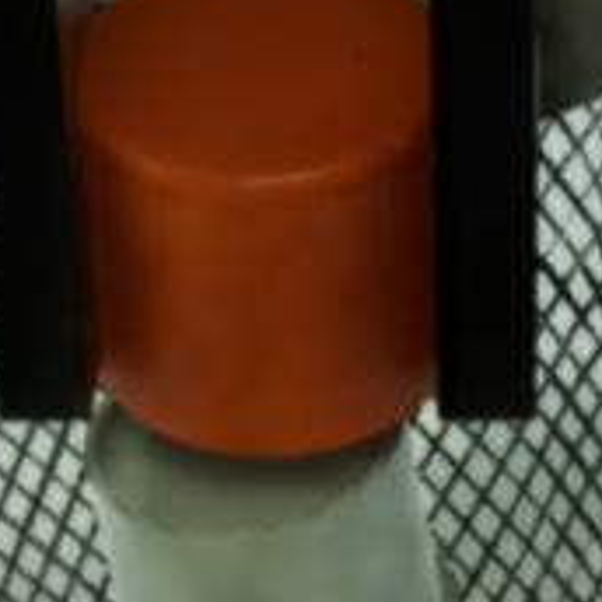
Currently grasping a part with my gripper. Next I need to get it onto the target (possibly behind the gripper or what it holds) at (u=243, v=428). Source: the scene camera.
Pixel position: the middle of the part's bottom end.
(275, 328)

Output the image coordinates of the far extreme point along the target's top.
(223, 329)

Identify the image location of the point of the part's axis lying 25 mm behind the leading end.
(258, 61)

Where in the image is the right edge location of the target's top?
(404, 396)

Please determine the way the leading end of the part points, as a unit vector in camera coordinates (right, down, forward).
[0.12, 0.74, 0.66]

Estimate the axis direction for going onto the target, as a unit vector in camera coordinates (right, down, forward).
[0.22, 0.77, 0.60]

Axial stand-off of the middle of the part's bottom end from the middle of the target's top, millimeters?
7 mm

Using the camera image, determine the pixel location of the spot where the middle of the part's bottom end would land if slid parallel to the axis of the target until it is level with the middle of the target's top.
(290, 400)

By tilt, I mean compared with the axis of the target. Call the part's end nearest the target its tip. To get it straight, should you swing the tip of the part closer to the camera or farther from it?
closer

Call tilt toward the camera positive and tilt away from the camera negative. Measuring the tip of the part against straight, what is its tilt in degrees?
-4°

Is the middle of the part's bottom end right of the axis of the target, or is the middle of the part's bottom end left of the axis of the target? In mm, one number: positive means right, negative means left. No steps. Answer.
+4

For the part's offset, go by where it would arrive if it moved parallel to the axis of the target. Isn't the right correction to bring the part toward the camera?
Yes

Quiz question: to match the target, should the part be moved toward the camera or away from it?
Toward it

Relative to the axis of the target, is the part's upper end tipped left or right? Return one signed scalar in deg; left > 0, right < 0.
-6

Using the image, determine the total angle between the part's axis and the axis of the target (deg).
7°
